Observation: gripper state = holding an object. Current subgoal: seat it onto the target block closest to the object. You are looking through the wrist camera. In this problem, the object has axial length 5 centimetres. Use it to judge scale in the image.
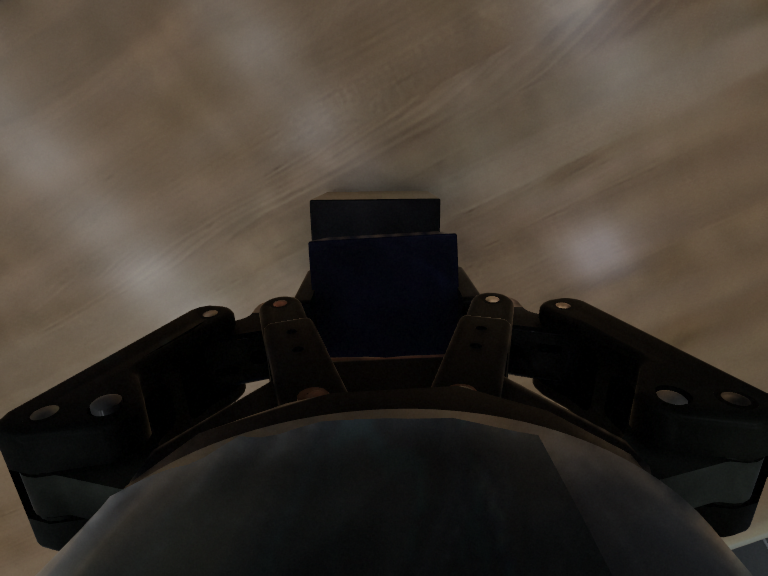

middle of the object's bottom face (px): (385,288)
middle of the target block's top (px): (375,263)
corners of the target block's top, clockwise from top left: (308,199), (441,197), (438,322), (315,323)
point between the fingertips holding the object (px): (385,288)
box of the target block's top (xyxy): [308, 197, 441, 323]
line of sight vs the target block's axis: 12.9°
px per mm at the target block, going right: 1.9
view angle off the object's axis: 8.7°
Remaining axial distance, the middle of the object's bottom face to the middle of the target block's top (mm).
Hard to tell from nearly end-on: roughly 18 to 41 mm. A side view would settle it.
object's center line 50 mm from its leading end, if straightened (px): (384,329)
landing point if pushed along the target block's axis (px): (386,272)
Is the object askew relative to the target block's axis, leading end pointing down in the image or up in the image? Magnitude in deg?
down, 7.5°
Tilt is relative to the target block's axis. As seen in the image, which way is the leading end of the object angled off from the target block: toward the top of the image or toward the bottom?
bottom
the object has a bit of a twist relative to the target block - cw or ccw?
ccw
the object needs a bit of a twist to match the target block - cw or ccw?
cw
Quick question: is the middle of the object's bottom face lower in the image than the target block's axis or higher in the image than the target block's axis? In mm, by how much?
lower, 5 mm
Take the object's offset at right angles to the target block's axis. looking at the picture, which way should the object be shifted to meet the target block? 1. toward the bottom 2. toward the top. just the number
2
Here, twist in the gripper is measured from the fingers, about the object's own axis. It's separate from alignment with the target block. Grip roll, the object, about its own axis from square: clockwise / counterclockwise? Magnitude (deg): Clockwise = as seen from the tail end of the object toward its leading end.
counterclockwise, 1.9°
